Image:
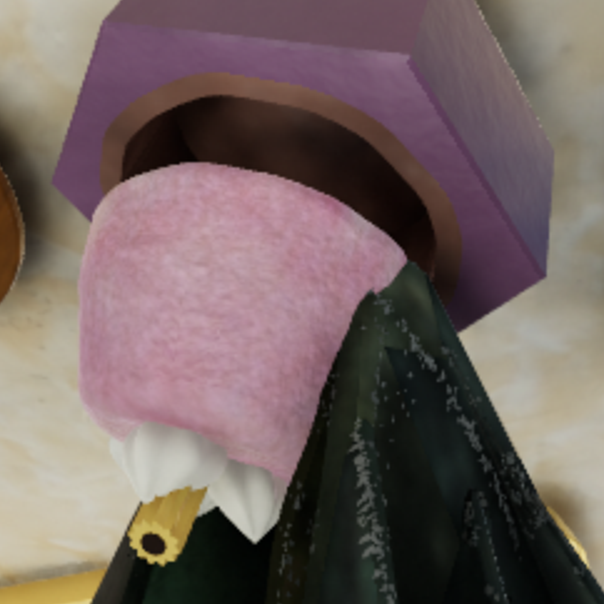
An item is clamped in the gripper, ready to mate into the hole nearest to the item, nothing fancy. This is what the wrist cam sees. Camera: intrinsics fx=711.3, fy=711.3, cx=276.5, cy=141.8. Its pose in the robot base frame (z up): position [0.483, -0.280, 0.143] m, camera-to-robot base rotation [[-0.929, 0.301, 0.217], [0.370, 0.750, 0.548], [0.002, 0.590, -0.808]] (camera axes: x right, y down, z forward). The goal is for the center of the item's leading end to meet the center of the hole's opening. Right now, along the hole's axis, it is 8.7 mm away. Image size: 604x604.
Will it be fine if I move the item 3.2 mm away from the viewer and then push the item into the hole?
Not yet. Tilt the item's tail end 7° to the left and 8° toward the viewer, pivoting on its leading end. Then make that move, and slide it straight in.

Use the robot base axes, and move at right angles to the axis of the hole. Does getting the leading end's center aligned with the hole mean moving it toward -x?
no

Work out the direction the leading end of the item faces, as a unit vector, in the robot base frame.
[-0.33, -0.19, -0.93]

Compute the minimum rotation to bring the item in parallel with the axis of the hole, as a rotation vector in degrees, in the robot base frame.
[10, 0, -4]
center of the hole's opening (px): [271, 227]
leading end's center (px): [258, 253]
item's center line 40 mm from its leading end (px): [185, 507]
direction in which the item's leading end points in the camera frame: [0.23, -0.78, 0.57]
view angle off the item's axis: 64°
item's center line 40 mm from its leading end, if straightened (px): [158, 485]
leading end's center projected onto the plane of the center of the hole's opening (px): [274, 216]
